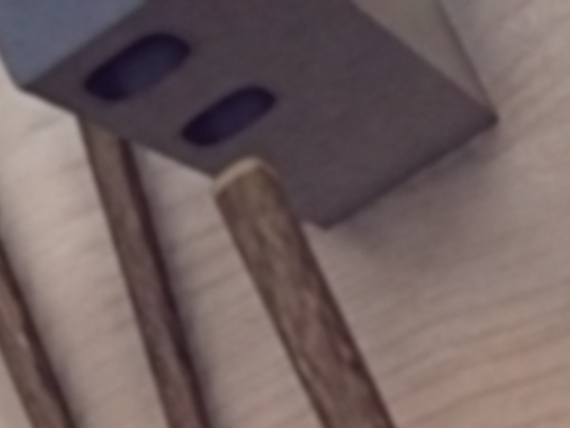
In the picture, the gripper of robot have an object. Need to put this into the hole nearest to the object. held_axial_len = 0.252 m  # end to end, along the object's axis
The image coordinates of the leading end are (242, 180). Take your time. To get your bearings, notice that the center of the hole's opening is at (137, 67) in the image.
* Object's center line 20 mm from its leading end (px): (306, 317)
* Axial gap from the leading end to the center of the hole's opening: 17 mm
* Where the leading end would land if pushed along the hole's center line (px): (175, 48)
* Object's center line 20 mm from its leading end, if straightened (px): (321, 337)
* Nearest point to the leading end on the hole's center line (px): (204, 199)

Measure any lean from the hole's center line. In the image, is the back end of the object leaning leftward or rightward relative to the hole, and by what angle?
Leftward, 2°

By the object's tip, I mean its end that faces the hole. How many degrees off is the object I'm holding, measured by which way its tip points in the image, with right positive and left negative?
2°

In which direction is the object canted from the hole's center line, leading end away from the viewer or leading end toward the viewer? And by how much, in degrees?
18° away

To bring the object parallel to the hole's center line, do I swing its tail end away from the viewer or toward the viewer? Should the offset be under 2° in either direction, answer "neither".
Away

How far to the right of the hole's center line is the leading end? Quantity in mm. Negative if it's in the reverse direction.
5

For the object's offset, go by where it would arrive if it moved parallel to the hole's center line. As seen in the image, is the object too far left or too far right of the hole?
Too far right
